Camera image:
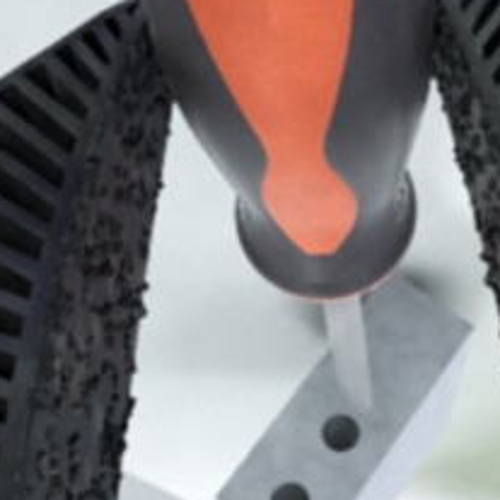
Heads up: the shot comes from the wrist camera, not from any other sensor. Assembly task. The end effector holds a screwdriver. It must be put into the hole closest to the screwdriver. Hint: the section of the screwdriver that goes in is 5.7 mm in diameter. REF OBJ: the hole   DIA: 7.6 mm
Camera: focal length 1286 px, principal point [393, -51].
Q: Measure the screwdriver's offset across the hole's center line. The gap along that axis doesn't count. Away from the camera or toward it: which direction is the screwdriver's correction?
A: Toward the camera.
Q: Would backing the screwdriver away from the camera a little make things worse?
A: Yes
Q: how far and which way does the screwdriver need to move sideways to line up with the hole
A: 3.0 mm left
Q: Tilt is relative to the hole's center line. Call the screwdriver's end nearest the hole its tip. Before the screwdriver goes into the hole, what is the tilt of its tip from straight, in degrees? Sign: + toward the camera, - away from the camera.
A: -8°
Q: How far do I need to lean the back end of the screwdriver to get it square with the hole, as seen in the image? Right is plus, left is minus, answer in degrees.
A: 5°
